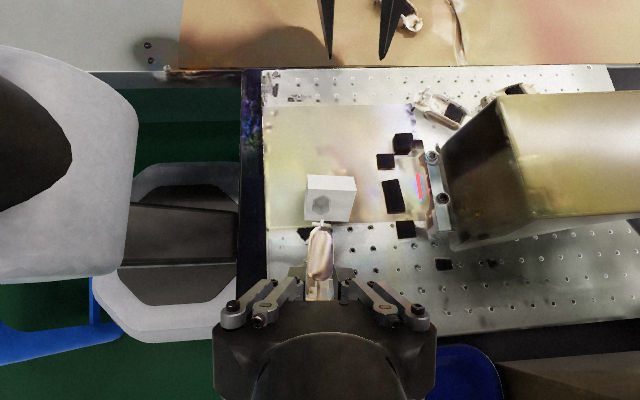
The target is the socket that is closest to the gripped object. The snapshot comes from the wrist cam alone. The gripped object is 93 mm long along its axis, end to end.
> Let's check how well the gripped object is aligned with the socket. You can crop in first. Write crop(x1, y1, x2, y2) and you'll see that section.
crop(230, 140, 410, 320)
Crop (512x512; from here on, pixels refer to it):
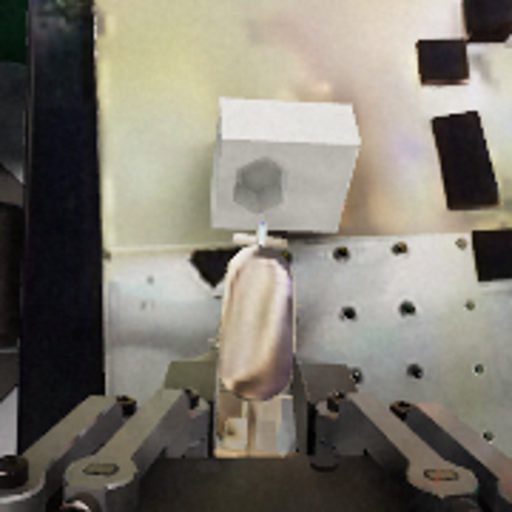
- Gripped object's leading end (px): (258, 235)
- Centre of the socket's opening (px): (260, 186)
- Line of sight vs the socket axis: 44°
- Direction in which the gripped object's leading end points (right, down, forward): [0.04, -0.68, 0.73]
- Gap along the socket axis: 0.020 m
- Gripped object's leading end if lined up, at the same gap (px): (264, 227)
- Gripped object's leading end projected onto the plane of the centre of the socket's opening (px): (255, 193)
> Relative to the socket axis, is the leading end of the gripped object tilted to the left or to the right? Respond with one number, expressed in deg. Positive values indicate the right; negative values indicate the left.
6
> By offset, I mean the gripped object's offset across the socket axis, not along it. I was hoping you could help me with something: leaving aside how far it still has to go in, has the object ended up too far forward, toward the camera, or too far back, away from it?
back
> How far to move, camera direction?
4 mm toward the camera.
